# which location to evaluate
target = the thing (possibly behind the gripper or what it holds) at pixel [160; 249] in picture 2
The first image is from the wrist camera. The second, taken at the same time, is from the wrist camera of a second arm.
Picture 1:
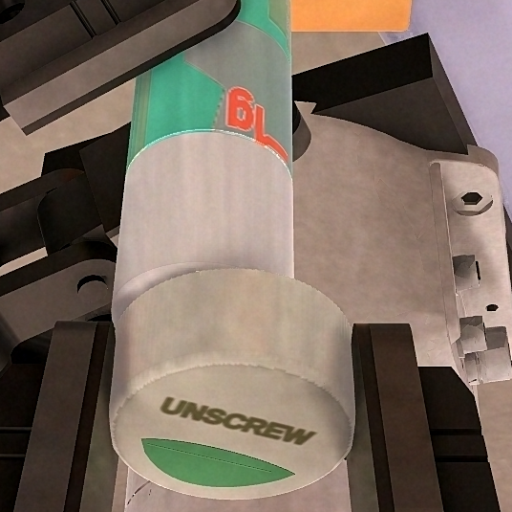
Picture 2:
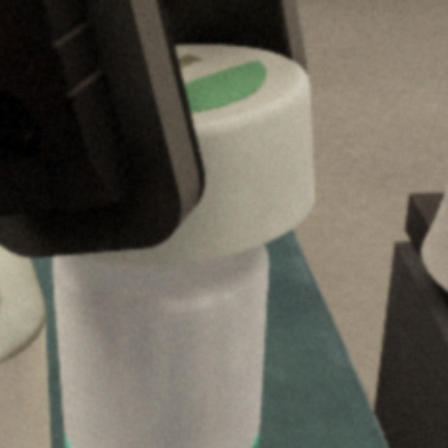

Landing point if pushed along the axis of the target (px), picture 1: (234, 325)
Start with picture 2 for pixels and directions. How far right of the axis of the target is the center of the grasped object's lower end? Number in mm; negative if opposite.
2
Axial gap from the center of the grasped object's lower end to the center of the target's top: 3 mm
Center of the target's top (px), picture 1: (202, 325)
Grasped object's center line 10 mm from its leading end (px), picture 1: (232, 410)
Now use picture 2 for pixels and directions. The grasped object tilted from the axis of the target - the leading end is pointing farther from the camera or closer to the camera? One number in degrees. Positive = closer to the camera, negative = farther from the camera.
2.8
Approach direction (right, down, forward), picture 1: [0.01, -0.78, 0.62]
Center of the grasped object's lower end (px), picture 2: (174, 205)
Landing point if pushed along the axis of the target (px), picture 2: (174, 233)
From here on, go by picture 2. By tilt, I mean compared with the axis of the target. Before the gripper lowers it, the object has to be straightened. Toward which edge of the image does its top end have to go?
Right
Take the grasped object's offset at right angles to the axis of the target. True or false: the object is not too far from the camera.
False
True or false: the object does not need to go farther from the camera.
True
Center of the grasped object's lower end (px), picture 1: (234, 347)
